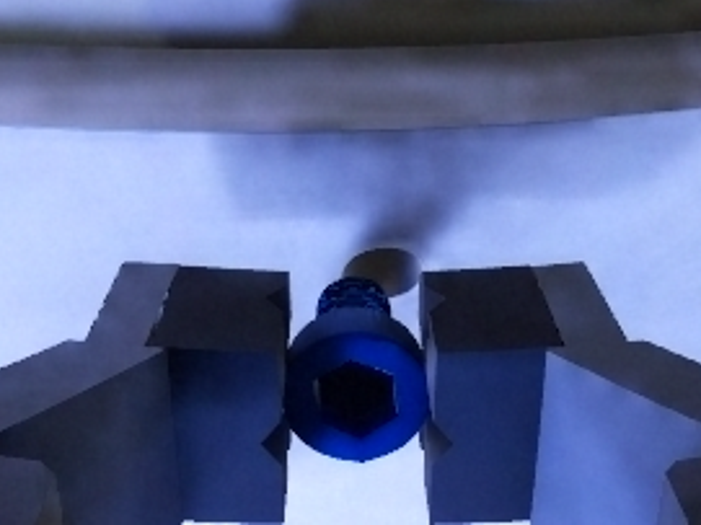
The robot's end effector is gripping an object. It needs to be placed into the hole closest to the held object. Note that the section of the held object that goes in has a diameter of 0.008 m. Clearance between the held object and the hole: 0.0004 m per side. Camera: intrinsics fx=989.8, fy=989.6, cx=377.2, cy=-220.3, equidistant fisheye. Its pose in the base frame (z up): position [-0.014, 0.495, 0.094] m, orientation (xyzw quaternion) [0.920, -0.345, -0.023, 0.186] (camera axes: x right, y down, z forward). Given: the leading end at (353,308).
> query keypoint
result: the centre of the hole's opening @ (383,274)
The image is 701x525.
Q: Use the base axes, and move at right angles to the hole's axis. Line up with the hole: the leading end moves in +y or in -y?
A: -y

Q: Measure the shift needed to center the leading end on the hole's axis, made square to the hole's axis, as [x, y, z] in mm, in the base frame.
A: [3.7, -1.1, 0.0]

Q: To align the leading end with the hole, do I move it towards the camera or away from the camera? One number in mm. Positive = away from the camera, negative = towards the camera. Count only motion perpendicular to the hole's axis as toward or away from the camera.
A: -1.3

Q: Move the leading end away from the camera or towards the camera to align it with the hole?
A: towards

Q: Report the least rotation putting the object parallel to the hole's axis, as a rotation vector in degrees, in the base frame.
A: [28, -21, 0]

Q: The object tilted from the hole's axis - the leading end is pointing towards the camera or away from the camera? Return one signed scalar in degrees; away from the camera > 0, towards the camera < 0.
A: 35

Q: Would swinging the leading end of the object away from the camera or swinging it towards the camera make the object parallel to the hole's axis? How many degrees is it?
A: towards, 35 degrees

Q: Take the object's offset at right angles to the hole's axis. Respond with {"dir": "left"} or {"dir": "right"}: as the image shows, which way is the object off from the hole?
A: {"dir": "left"}

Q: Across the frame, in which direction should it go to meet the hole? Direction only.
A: right

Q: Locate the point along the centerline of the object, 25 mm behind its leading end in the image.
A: (355,387)

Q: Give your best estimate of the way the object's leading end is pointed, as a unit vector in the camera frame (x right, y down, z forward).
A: [-0.03, 0.24, 0.97]

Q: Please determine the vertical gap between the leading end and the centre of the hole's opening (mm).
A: 3.5 mm

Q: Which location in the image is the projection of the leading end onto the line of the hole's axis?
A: (386,298)

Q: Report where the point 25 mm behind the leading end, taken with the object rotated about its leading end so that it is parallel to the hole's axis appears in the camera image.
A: (372,503)

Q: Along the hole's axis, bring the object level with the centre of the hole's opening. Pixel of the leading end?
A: (351,285)
